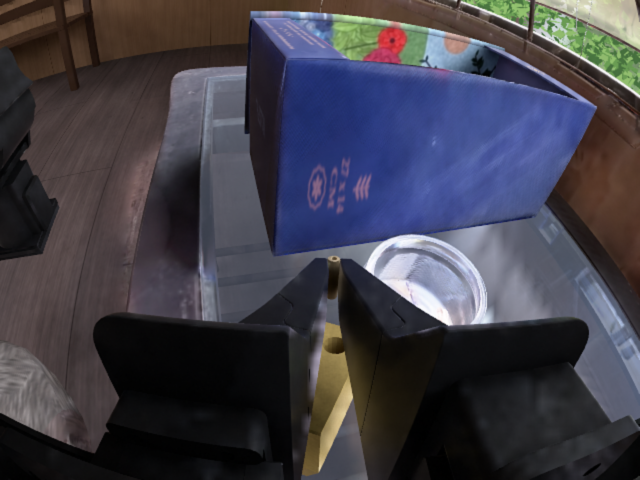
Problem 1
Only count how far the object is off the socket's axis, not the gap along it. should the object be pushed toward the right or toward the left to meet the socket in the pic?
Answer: toward the right
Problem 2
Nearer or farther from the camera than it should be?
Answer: farther
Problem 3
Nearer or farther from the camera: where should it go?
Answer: nearer
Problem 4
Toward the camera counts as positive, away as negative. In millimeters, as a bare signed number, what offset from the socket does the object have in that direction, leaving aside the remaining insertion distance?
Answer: -5.7
